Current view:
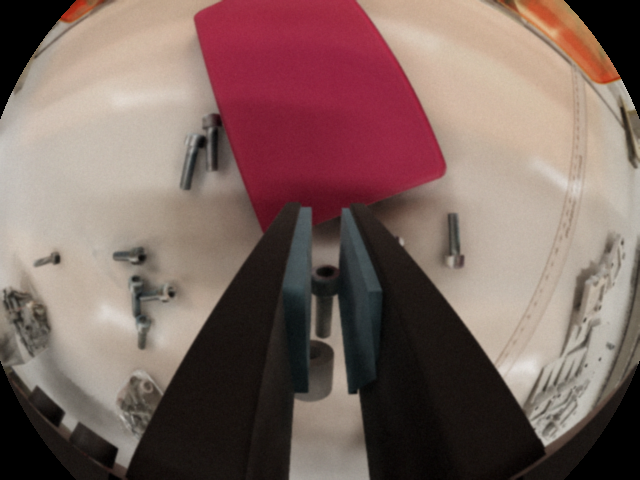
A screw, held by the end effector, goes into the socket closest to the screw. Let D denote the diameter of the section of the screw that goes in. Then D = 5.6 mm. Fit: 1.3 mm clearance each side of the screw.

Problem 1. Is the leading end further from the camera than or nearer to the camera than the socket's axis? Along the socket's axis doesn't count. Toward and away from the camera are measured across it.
Further
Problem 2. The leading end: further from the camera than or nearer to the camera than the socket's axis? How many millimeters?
Further, 7.9 mm
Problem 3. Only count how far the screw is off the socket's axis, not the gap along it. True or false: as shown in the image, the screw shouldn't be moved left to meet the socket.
False
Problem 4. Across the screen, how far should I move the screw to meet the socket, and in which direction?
4.6 mm to the left
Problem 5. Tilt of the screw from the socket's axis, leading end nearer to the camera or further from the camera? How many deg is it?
Further, 15.9 degrees
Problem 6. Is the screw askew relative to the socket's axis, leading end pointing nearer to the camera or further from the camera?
Further
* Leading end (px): (323, 333)
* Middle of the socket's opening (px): (309, 352)
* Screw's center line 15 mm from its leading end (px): (324, 301)
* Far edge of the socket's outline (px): (309, 345)
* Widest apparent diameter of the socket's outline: 25 px
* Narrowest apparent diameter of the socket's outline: 14 px
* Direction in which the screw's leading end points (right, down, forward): [-0.02, 0.92, 0.40]
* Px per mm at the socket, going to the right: 3.1
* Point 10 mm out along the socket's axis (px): (309, 326)
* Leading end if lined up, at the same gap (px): (309, 345)
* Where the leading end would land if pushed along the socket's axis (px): (322, 339)
